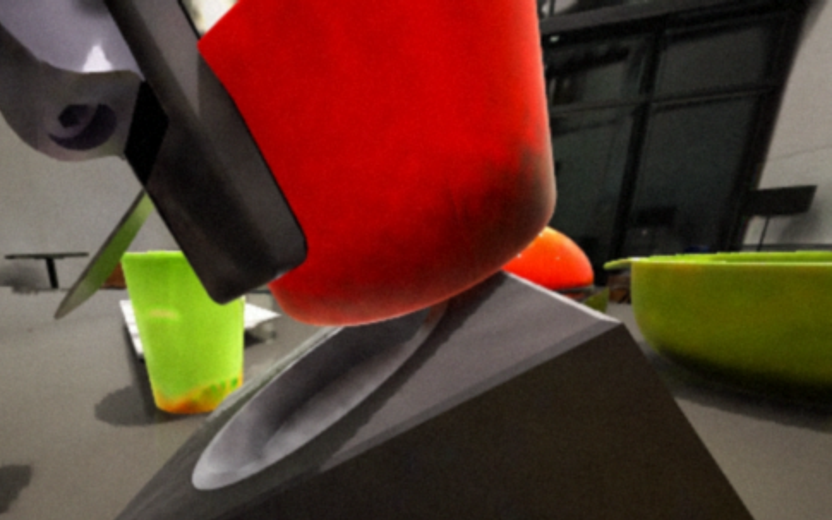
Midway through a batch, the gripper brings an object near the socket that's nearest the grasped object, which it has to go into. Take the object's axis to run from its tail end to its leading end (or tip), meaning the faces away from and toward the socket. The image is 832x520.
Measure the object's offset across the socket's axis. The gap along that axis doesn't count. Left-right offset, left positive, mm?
-29.6 mm
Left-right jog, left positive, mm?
29.6 mm
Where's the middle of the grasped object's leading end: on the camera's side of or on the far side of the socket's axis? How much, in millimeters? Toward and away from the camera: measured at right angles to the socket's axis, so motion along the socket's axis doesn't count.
4.9 mm to the far side
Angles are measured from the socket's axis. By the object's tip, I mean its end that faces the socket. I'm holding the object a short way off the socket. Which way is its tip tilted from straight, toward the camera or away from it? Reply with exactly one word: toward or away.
away
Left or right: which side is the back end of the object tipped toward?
Right
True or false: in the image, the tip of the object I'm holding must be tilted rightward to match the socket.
True
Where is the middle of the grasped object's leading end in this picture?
(399, 254)
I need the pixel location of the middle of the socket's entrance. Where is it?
(311, 375)
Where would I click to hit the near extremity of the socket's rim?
(306, 431)
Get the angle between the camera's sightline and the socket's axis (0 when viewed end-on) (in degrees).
78
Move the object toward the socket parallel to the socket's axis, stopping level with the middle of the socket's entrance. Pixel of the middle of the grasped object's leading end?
(424, 289)
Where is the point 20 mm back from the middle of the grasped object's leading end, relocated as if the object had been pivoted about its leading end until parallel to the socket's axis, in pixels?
(342, 175)
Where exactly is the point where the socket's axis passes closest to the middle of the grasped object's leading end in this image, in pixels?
(286, 342)
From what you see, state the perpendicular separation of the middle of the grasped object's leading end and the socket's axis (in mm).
30.0
